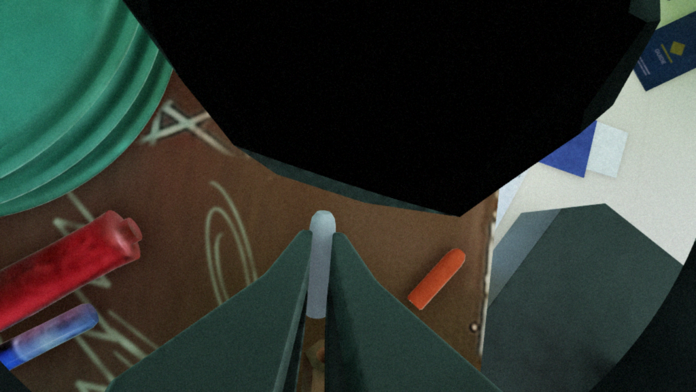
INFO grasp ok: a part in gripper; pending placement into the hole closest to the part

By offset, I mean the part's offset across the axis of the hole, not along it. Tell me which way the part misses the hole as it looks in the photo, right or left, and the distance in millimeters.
Left, 5 millimeters
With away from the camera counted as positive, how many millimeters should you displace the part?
-6 mm
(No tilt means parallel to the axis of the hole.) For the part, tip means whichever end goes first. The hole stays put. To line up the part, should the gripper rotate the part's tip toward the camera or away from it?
Rotate the tip 7° away from the camera.
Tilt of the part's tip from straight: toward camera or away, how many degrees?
Toward, 7°
